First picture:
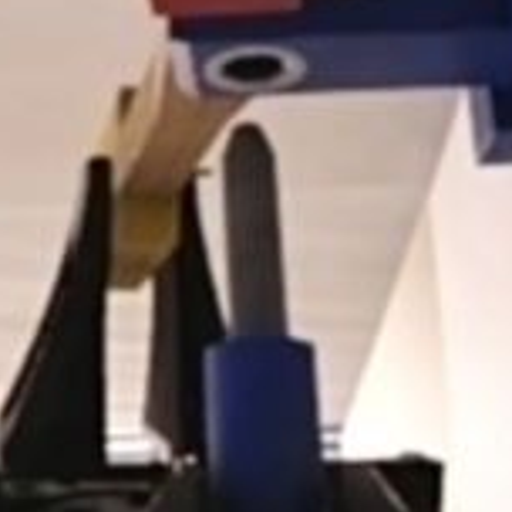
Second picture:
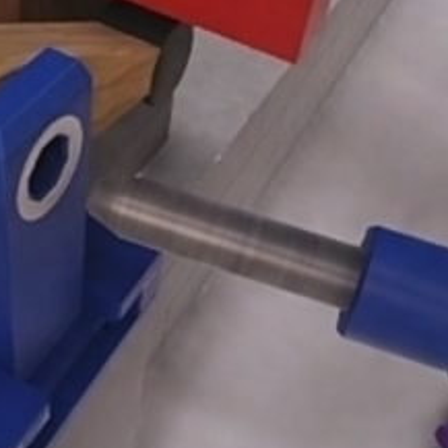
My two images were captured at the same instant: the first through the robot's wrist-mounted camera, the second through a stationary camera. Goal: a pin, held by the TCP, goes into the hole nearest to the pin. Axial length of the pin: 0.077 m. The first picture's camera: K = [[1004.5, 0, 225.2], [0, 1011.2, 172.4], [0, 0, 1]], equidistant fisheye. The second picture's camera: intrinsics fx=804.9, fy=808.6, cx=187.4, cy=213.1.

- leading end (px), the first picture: [246, 128]
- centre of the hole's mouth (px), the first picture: [254, 69]
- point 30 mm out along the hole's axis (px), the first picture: [266, 271]
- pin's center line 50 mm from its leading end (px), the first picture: [267, 471]
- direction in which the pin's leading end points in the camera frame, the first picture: [-0.04, -0.86, 0.50]
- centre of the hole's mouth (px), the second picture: [50, 168]
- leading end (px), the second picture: [92, 195]
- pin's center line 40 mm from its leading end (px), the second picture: [400, 294]
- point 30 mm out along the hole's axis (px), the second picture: [254, 266]
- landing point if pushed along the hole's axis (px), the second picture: [39, 169]
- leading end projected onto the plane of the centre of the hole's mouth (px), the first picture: [243, 77]
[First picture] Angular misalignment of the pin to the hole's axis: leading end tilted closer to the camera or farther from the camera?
farther
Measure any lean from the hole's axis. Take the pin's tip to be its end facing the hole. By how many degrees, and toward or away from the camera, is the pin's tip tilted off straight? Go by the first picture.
10.9 degrees, away from the camera.
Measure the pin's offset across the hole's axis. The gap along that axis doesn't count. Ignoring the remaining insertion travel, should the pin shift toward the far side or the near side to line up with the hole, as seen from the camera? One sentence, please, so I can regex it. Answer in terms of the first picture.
It should shift toward the near side.
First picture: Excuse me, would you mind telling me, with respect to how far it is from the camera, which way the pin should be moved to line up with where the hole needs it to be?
Nearer the camera
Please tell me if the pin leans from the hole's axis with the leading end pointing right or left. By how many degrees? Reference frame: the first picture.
left, 0.4 degrees
